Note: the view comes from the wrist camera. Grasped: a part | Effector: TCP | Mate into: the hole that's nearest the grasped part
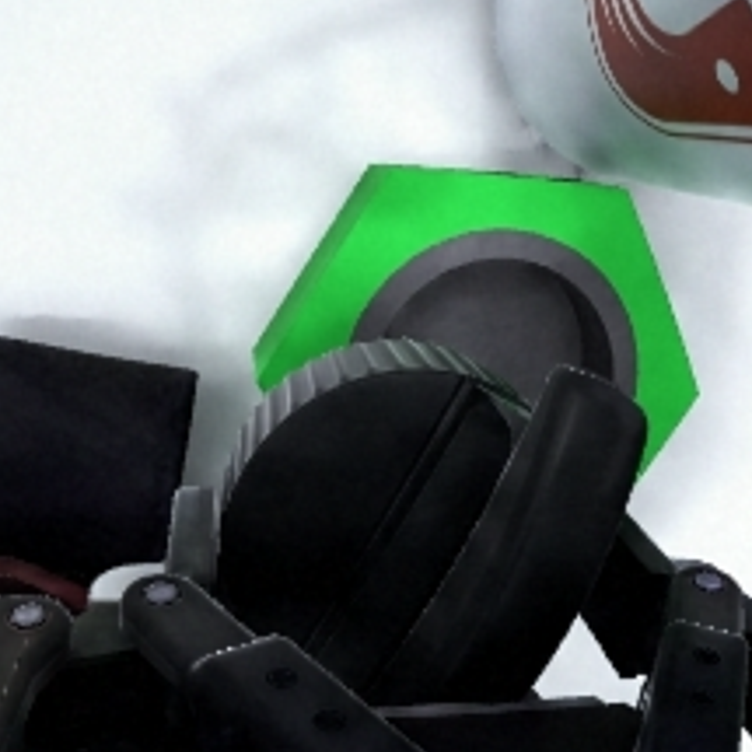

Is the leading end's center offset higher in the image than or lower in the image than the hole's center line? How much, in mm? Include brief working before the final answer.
Leading end at (386, 496), hole at (497, 387)
Gap along the axis ≈ 52.8 mm
Pushed straight in, it lands at (352, 414)
Its miss has a component of 28.6 px toward the bottom of the picture
Scale that way ≈ 3.58 px/mm
Offset = 28.6 / 3.58 = 8.0 mm
=> lower, 8.0 mm

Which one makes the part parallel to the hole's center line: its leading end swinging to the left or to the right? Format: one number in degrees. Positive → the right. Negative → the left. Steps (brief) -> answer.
Leading end at (386, 496)
50 mm back along its center line: (439, 632)
If it were straight, that would be at (439, 627)
The difference has a component of 0.2 px to the left
At about 6.14 px/mm, that's 0.2 / 6.14 = 0.0 mm
Its rear end leans asin(0.0 / 50) = 0° that way
=> 0

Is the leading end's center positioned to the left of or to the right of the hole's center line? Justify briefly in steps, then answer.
Leading end at (386, 496), hole at (497, 387)
Gap along the axis ≈ 52.8 mm
Pushed straight in, it lands at (352, 414)
Its miss has a component of 142.8 px to the left
Scale that way ≈ 3.62 px/mm
Offset = 142.8 / 3.62 = 39.4 mm
=> left

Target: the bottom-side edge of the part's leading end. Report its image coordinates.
(374, 632)

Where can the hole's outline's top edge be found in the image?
(508, 258)

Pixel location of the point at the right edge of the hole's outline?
(612, 389)

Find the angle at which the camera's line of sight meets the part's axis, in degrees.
27°

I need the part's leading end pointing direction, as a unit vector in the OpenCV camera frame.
[0.00, -0.39, 0.92]

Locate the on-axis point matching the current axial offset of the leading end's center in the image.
(567, 460)
